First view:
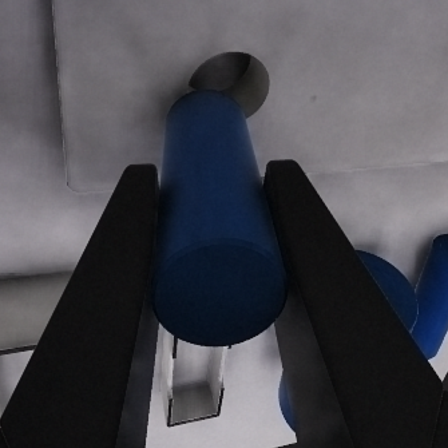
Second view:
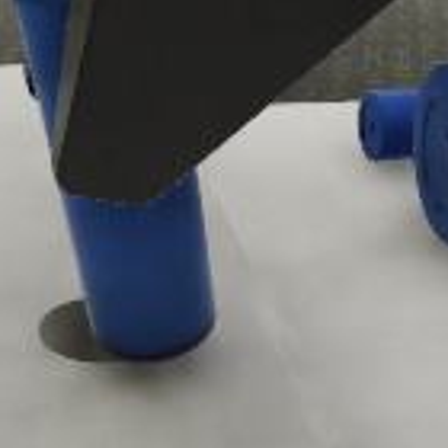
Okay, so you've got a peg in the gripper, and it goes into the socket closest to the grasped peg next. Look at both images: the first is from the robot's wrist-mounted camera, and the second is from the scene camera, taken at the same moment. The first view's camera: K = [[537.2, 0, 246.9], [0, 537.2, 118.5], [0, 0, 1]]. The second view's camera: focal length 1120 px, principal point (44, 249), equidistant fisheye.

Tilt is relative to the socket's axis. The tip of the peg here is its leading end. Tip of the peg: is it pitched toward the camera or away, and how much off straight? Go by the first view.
Away, 14°
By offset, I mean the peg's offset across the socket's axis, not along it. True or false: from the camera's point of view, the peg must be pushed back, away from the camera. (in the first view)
False
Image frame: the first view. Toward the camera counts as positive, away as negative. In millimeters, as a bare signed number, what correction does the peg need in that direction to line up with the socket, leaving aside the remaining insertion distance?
3.4
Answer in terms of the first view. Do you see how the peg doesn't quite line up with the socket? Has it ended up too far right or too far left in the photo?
It's ended up too far left.
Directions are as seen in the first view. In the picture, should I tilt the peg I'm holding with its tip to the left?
Yes
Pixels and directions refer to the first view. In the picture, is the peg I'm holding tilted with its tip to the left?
No
